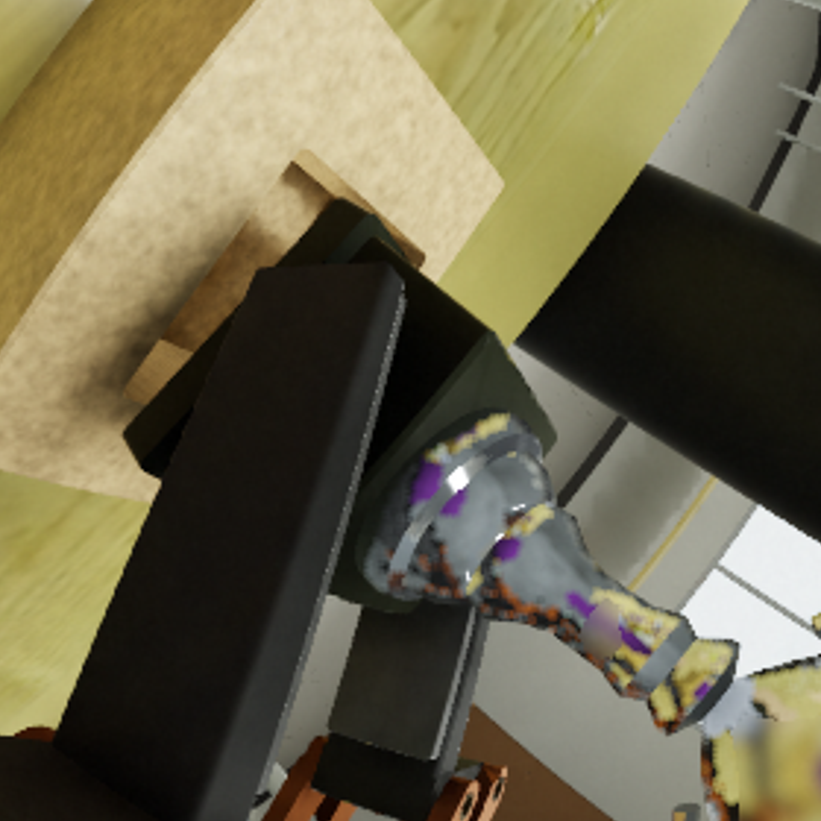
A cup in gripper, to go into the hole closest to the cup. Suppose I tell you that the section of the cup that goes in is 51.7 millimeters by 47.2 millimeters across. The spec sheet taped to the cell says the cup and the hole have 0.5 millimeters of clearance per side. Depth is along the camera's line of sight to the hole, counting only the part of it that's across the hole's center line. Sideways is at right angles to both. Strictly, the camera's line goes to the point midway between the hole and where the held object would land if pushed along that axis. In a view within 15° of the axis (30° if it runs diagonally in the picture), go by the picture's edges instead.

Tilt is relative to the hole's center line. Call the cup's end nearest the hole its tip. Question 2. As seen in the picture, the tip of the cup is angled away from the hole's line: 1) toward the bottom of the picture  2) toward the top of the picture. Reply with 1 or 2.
1
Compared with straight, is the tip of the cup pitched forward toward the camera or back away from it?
The tip is pitched back away from the camera.
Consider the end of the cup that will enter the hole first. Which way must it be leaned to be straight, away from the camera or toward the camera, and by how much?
Toward the camera, 5°
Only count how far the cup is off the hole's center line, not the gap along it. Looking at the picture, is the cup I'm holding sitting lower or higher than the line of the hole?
lower
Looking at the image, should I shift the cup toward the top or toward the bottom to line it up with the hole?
Shift it toward the top of the image.
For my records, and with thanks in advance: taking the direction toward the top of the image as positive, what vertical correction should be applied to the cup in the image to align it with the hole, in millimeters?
+6 mm
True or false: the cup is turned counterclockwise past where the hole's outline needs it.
False
